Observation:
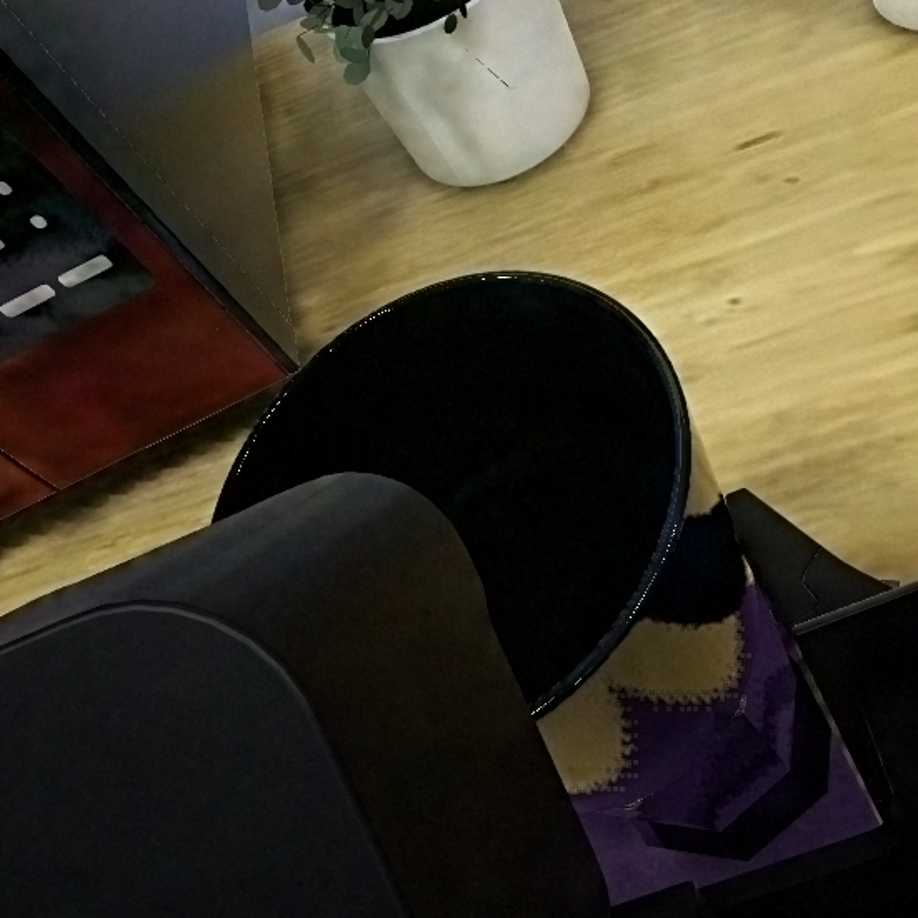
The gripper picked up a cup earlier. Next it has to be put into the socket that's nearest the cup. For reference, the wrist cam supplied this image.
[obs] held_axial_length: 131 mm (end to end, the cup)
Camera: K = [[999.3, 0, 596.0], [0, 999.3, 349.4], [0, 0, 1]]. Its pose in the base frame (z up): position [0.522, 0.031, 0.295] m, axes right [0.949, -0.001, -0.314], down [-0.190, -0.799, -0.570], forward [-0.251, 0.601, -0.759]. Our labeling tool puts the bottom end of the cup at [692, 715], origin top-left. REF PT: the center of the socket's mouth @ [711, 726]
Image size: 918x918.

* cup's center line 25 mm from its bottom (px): [660, 687]
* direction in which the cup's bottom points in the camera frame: [0.36, 0.53, 0.77]
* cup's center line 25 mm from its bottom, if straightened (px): [665, 682]
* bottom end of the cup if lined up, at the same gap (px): [709, 723]
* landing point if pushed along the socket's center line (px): [694, 717]
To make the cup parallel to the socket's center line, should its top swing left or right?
right
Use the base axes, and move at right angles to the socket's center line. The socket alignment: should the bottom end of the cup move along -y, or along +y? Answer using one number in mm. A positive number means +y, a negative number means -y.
-2.4
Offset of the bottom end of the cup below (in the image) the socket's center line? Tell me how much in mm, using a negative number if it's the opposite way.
-2.4
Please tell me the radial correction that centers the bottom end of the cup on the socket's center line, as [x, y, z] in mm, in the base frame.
[4.1, -2.4, 0.0]
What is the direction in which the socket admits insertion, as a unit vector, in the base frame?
[0.00, 0.00, -1.00]
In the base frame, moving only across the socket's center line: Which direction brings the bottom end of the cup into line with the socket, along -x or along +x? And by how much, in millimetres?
4.1 mm +x
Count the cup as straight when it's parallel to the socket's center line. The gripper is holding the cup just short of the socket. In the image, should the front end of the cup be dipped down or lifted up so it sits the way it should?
down
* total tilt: 3°
